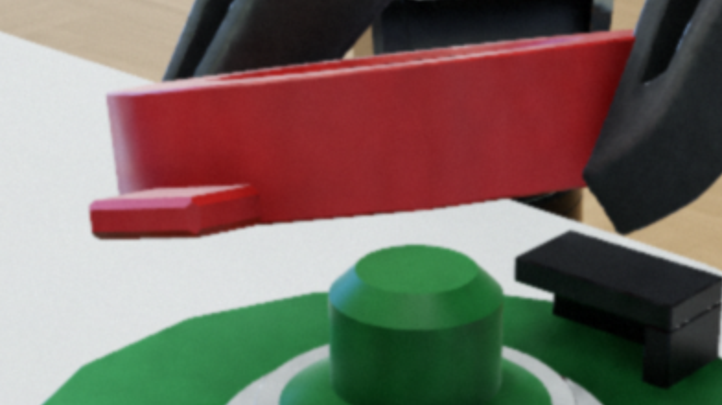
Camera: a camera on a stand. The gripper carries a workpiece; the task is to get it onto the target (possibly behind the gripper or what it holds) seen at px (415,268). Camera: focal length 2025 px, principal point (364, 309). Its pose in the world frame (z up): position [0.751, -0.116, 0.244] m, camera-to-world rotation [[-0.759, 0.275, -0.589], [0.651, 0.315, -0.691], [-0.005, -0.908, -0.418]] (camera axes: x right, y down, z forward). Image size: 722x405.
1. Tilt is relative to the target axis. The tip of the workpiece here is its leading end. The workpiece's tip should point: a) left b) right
a

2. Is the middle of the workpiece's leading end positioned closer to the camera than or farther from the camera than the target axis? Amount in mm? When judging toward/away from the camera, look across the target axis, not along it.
0.2 mm closer

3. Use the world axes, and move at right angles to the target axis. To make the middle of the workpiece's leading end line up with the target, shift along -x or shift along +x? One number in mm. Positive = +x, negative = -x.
-0.7

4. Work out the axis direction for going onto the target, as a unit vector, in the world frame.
[0.00, 0.00, -1.00]

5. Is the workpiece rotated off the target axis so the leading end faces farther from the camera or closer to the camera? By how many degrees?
16° closer

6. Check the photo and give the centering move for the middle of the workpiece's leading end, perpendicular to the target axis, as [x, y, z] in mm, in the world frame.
[-0.7, 0.4, 0.0]
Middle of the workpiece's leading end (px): (408, 184)
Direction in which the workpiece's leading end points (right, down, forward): [0.11, 0.98, 0.14]
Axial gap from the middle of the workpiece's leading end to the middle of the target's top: 10.3 mm
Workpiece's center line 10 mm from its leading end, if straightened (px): (409, 99)
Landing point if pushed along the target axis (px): (408, 269)
